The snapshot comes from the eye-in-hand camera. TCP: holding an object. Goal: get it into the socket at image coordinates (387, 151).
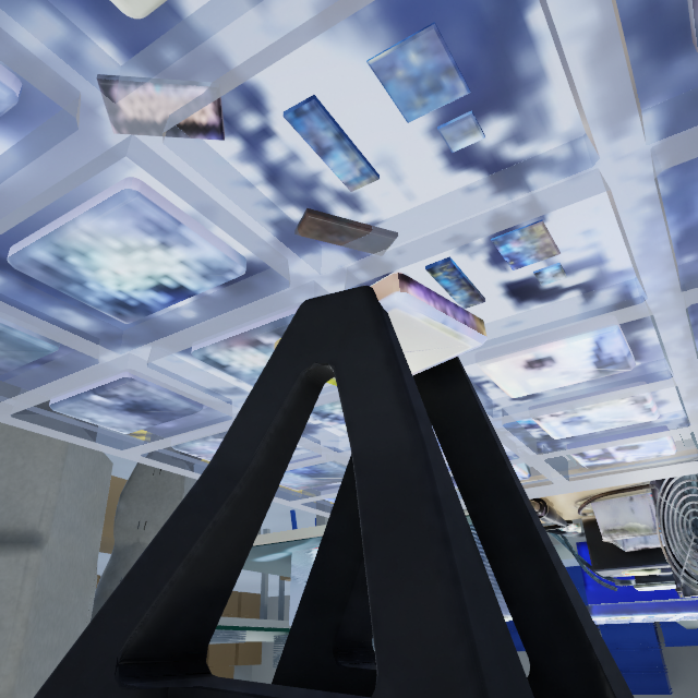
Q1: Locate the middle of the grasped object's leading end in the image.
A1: [377, 330]

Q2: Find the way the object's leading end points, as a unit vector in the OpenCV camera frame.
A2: [-0.06, -0.89, 0.46]

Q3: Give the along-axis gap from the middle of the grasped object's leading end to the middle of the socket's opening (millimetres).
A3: 3.1

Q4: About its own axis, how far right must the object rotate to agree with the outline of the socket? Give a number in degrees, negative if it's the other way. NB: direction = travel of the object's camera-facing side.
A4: 12

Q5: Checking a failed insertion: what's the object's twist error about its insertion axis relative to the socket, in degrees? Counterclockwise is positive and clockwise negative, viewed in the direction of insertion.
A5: 12°

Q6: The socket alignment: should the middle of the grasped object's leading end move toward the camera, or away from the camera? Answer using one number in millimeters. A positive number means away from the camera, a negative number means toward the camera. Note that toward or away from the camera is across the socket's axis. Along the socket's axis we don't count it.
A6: -41.9

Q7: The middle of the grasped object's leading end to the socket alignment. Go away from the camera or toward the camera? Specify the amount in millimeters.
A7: 41.9 mm toward

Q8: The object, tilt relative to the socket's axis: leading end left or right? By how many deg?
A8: 2° left

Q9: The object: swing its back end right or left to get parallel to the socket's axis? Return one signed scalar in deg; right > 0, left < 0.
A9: -2
